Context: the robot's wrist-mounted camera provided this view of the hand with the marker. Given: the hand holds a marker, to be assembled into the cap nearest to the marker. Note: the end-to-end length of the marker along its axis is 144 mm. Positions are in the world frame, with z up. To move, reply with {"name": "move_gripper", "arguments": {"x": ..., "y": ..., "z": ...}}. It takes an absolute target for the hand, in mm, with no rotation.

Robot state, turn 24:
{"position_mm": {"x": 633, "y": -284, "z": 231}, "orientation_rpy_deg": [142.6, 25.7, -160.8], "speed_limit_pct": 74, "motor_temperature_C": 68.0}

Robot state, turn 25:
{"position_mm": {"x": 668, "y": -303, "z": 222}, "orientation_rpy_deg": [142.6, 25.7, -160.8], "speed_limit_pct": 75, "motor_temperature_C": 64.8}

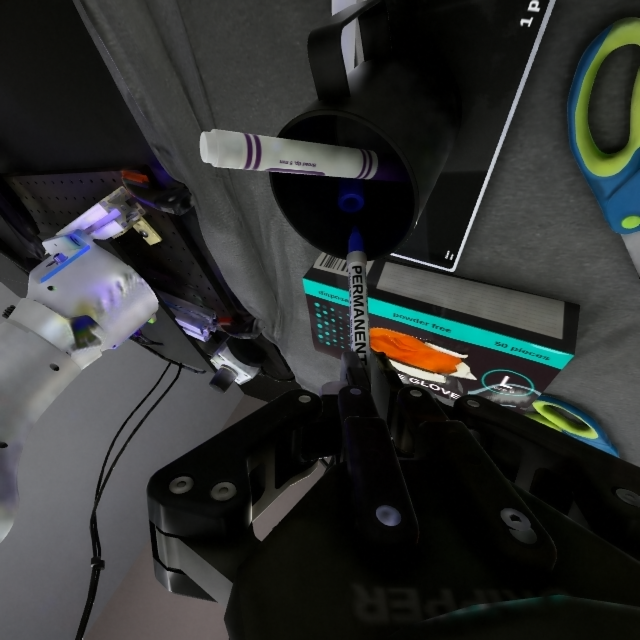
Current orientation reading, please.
[142.6, 25.7, -160.8]
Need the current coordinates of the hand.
{"x": 668, "y": -303, "z": 222}
